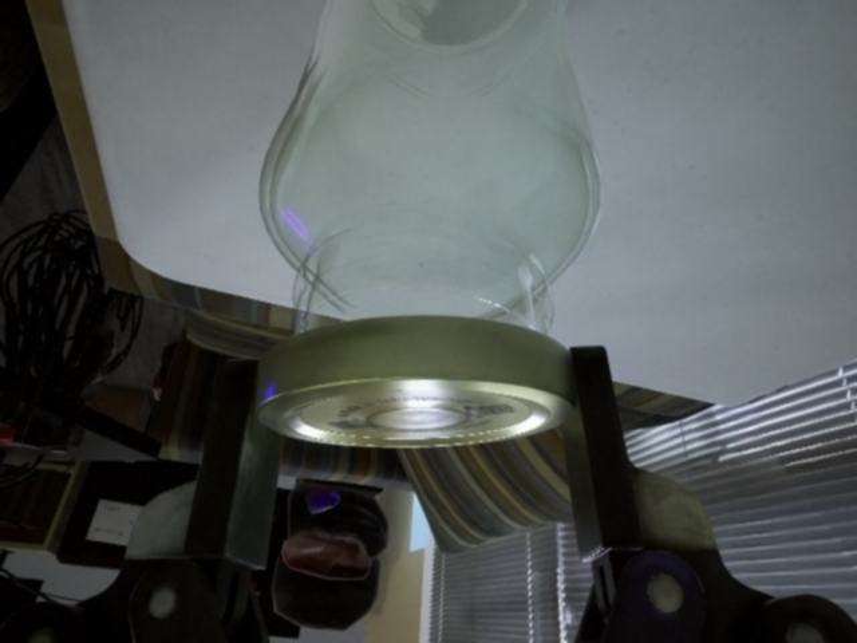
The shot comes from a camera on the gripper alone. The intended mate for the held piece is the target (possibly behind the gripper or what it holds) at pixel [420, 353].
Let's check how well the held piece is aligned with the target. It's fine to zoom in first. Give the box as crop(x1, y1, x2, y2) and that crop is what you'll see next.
crop(170, 173, 640, 643)
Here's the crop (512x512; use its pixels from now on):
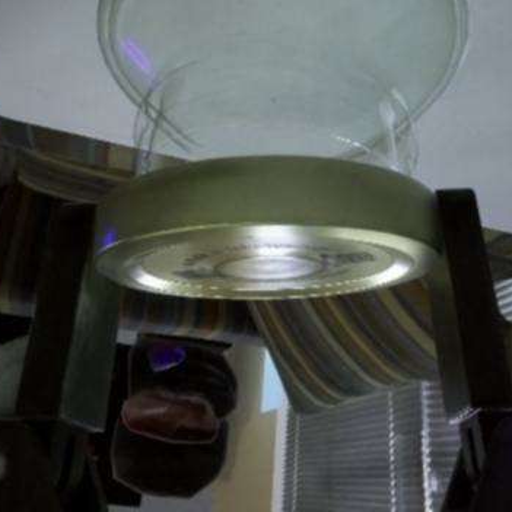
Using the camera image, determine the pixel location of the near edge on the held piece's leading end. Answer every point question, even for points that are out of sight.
(275, 153)
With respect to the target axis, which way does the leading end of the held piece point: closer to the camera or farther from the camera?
Closer
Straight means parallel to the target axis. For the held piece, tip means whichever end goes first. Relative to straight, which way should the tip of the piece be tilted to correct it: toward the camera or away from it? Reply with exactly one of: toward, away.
away
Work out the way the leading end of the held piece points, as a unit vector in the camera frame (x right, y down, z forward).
[-0.02, -0.92, 0.38]
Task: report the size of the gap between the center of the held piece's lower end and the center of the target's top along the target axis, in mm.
6
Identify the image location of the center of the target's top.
(272, 196)
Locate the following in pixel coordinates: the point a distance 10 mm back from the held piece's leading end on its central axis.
(269, 268)
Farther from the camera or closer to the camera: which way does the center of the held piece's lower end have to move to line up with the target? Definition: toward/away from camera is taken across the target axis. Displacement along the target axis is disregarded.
Farther
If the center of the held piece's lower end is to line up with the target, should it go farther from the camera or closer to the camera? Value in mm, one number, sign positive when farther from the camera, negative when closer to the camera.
3
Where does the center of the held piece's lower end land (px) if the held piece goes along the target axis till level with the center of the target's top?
(270, 191)
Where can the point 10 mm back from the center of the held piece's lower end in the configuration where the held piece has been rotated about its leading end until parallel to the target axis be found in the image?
(264, 266)
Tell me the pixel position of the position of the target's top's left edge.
(134, 186)
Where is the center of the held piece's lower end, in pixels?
(268, 218)
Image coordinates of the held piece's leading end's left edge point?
(101, 220)
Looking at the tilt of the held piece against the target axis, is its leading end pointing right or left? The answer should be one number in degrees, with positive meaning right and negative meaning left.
-5
